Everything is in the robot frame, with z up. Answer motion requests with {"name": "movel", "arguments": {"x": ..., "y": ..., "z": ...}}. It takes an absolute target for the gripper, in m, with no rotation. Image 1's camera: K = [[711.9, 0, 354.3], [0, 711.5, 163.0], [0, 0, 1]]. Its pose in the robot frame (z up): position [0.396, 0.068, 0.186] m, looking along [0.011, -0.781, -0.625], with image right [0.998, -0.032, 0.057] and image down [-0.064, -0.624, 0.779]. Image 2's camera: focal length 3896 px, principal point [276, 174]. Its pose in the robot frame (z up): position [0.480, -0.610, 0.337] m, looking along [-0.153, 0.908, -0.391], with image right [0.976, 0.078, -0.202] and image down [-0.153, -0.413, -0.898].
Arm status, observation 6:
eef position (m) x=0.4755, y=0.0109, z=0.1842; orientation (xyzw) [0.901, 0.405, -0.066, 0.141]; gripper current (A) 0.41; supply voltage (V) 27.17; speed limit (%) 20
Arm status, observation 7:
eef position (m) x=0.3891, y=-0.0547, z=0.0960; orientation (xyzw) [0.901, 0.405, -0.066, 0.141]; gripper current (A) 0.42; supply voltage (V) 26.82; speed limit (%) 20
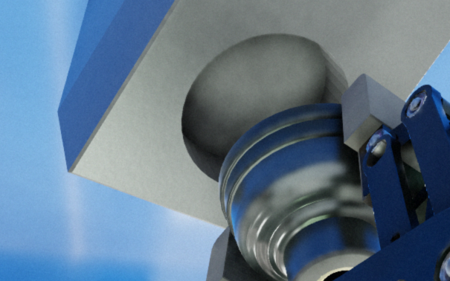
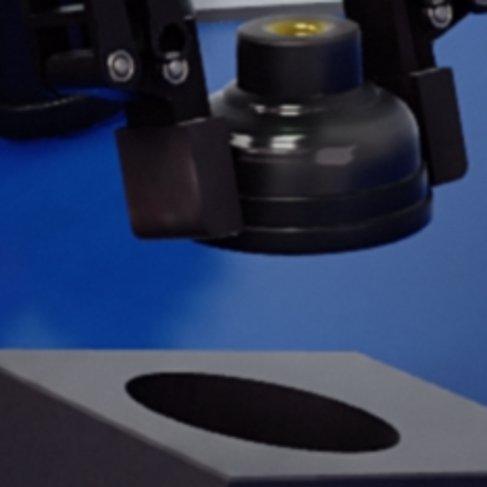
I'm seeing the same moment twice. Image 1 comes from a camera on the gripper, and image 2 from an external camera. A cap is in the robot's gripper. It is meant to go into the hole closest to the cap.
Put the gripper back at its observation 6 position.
{"name": "movel", "arguments": {"x": 0.4755, "y": 0.0109, "z": 0.1842}}

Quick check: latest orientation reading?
[0.901, 0.405, -0.066, 0.141]

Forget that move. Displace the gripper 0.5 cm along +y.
{"name": "movel", "arguments": {"x": 0.3891, "y": -0.0497, "z": 0.0960}}

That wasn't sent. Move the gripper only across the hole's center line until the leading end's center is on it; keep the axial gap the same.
{"name": "movel", "arguments": {"x": 0.3889, "y": -0.0554, "z": 0.0963}}
